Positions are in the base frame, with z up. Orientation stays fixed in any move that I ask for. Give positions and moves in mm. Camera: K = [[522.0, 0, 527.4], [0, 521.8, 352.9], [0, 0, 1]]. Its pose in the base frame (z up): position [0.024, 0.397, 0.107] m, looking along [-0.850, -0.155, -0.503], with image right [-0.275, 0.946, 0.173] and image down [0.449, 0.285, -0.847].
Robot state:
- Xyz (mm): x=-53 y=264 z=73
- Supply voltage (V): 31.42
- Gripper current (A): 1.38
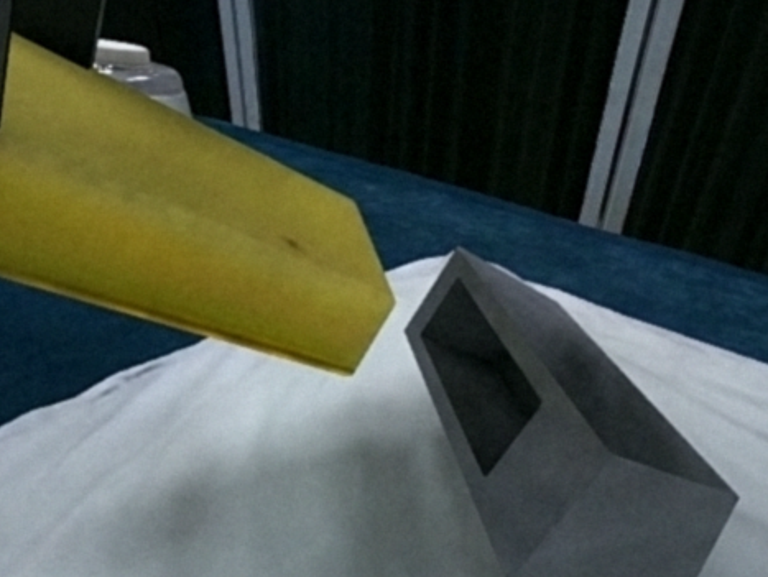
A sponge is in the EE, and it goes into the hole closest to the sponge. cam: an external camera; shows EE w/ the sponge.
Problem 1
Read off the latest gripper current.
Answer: 1.38 A
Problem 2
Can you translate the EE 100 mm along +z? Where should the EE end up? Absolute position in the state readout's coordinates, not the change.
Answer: x=-53 y=264 z=173
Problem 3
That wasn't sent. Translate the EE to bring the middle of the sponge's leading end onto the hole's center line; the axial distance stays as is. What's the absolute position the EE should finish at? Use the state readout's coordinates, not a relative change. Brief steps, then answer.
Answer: Now at x=-53 y=264 z=73
Move by x=19 y=14 z=-1
x: -53 + 19 = -34
y: 264 + 14 = 278
z: 73 - 1 = 72
=> x=-34 y=278 z=72
